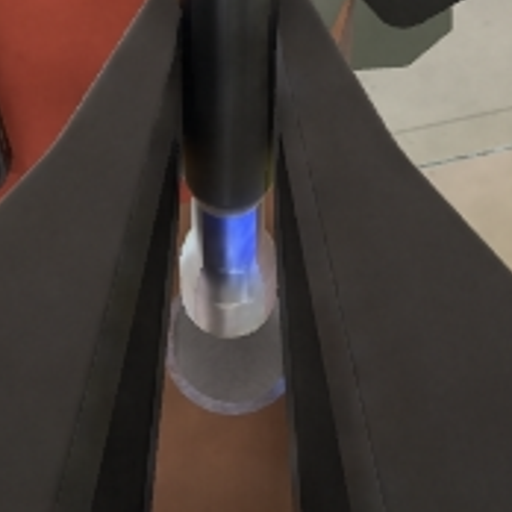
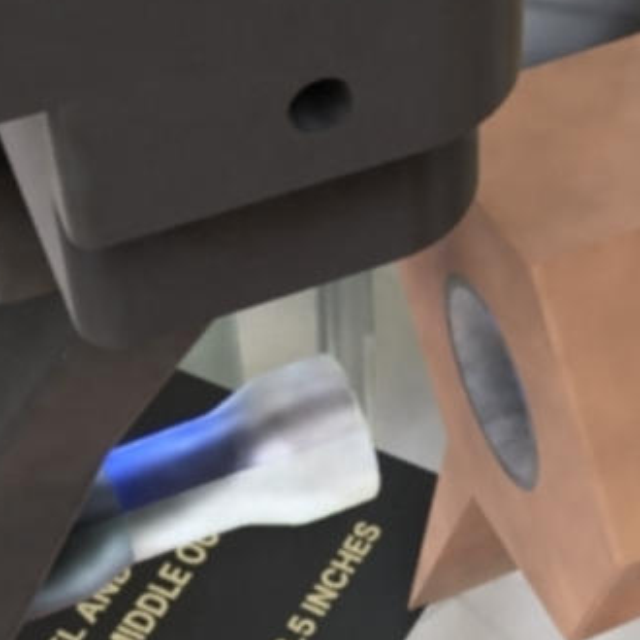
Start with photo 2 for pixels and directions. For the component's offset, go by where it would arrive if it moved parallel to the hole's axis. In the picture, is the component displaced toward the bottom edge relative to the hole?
No
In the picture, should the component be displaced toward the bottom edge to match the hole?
Yes
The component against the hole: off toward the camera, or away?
toward the camera
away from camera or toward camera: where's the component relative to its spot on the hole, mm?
toward camera, 1.8 mm
